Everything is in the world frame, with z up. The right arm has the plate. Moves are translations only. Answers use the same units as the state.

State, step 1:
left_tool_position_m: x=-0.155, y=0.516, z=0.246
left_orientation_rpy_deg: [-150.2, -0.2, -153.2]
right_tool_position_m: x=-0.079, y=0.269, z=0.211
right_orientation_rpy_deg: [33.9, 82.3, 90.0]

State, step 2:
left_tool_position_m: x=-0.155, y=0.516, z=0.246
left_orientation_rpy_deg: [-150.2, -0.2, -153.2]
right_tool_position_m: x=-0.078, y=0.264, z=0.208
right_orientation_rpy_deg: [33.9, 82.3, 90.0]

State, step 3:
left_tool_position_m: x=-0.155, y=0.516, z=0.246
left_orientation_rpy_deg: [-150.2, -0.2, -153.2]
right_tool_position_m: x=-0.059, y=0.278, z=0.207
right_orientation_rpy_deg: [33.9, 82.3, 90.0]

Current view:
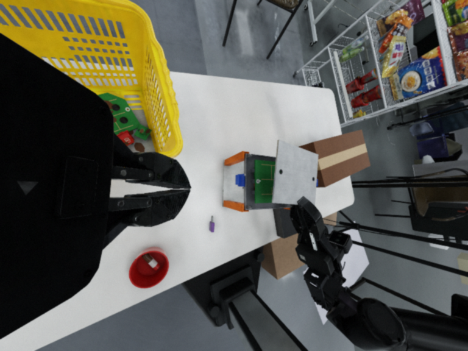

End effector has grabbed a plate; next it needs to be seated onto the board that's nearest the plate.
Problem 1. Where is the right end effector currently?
x=-0.059, y=0.278, z=0.207
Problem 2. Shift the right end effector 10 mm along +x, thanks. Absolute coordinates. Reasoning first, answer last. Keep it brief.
Now at x=-0.059, y=0.278, z=0.207
Move by x=0.010, y=0.000, z=0.000
x: -0.059 + 0.010 = -0.049
y: 0.278 + 0.000 = 0.278
z: 0.207 + 0.000 = 0.207
Final answer: x=-0.049, y=0.278, z=0.207
